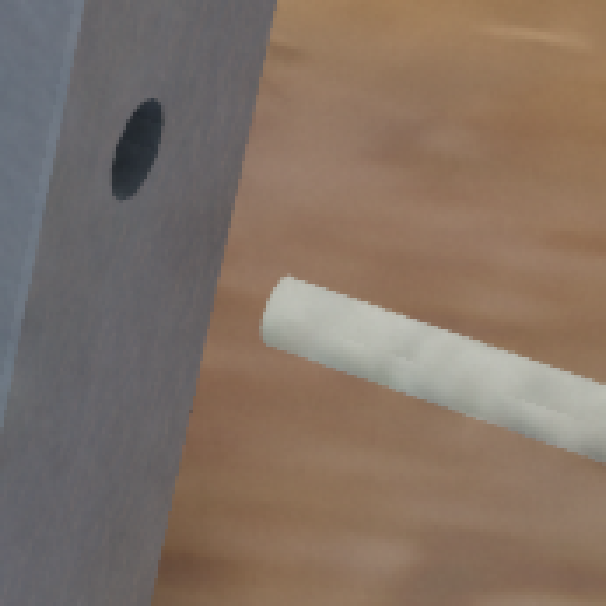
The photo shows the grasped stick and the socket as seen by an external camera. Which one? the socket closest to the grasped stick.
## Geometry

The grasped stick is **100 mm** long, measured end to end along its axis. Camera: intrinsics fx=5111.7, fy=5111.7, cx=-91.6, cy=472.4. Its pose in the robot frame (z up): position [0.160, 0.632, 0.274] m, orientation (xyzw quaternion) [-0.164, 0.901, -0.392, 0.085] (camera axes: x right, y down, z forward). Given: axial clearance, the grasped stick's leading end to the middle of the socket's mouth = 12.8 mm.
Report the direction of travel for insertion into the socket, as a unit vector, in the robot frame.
[0.99, -0.16, 0.00]

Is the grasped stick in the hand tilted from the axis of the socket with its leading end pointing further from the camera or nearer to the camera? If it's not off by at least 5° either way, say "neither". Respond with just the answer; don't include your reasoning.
neither

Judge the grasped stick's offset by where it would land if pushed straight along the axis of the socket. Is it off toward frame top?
No

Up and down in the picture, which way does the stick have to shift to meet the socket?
Up

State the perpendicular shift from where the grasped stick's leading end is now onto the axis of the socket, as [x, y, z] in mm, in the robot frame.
[-0.7, -4.1, 5.8]

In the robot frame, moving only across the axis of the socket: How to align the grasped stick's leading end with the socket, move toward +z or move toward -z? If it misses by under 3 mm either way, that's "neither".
+z

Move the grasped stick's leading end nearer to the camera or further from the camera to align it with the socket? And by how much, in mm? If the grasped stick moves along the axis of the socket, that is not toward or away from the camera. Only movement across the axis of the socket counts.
1.0 mm nearer
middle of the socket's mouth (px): (137,149)
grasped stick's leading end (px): (277,310)
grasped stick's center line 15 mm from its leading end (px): (482,381)
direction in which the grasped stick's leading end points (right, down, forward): [-0.86, -0.32, 0.39]
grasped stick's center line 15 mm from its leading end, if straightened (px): (481,382)
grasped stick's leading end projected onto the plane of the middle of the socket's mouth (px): (107,250)
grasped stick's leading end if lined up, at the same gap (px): (308,208)
